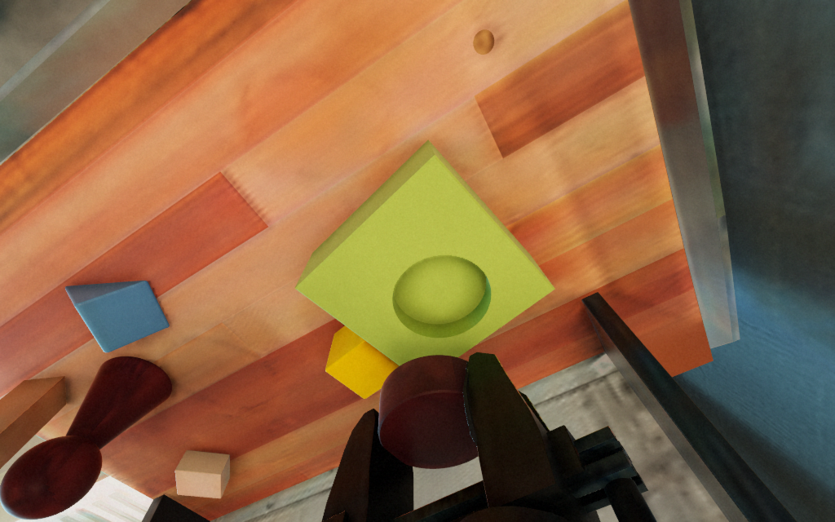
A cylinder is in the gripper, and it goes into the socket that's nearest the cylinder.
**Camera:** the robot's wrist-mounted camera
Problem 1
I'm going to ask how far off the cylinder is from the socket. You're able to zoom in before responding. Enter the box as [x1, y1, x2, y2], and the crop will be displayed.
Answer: [270, 210, 550, 490]
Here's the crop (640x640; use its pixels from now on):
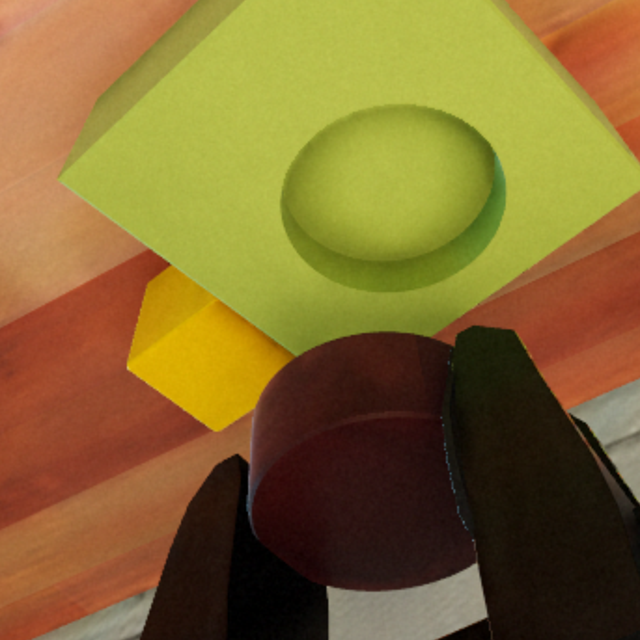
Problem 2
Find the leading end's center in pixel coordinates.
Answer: [376, 420]
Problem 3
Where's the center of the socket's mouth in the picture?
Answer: [393, 204]
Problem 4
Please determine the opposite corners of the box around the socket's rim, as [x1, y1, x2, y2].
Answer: [280, 104, 506, 292]
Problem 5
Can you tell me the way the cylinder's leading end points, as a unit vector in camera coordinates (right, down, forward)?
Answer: [-0.05, -0.47, 0.88]
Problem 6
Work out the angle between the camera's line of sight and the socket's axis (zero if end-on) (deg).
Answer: 35
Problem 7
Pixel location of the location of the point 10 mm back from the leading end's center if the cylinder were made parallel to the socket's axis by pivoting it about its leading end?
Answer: [382, 473]
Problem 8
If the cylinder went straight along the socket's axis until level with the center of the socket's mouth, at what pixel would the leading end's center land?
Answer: [363, 298]
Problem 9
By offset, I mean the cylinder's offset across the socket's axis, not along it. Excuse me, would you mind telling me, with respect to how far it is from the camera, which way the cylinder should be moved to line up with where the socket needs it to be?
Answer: Nearer the camera
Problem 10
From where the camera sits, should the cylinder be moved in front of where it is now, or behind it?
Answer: in front
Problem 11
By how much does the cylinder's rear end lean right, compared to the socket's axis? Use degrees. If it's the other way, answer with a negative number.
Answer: 0
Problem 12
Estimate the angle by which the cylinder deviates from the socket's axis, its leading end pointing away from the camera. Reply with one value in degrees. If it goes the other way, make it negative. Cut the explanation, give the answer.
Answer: 0
